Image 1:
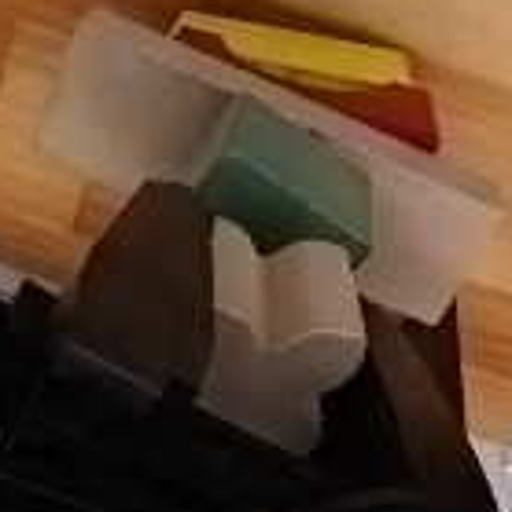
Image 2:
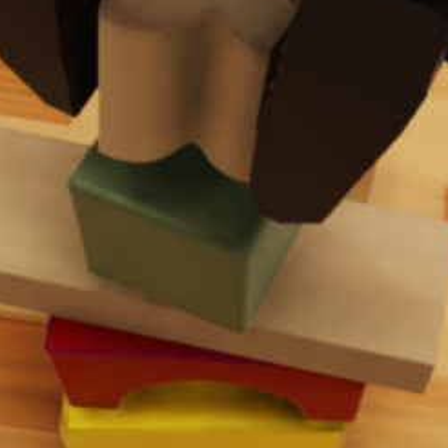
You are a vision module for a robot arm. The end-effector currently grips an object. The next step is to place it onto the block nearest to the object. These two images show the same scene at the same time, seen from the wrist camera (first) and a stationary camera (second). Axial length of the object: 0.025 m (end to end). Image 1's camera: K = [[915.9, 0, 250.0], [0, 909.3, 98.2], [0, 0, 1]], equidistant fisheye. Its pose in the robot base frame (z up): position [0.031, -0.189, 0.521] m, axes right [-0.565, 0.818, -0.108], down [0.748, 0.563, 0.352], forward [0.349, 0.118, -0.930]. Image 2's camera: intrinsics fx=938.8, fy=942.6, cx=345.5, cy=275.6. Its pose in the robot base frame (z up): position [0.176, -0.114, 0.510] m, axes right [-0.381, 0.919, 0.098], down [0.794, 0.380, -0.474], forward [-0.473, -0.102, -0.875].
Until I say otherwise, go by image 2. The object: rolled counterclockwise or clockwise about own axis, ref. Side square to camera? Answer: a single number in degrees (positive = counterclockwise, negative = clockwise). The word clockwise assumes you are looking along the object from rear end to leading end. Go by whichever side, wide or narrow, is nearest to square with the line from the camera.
-3
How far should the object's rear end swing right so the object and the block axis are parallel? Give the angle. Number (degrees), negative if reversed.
-7
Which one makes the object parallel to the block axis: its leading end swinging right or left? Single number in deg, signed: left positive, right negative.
-7
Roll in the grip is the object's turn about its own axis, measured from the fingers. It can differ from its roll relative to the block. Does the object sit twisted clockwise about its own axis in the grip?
no
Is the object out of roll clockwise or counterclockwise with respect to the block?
counterclockwise
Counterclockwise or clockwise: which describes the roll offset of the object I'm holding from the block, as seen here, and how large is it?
Counterclockwise, 18°.
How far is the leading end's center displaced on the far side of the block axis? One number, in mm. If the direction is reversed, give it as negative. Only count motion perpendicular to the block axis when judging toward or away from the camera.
0.1
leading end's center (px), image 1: [248, 293]
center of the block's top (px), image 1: [251, 265]
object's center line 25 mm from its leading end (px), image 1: [252, 394]
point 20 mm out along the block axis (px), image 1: [236, 336]
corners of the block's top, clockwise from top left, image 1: [228, 152], [377, 251], [272, 364], [131, 276]
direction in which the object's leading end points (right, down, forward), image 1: [-0.02, -0.34, 0.94]
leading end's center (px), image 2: [199, 106]
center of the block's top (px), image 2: [198, 143]
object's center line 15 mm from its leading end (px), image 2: [210, 30]
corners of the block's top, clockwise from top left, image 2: [158, 44], [324, 109], [244, 256], [63, 180]
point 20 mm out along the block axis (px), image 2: [192, 52]
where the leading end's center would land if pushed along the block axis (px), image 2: [201, 142]
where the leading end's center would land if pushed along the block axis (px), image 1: [254, 265]
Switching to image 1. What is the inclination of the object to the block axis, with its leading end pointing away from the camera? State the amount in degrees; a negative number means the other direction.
2
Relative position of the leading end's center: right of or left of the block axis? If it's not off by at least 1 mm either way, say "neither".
neither
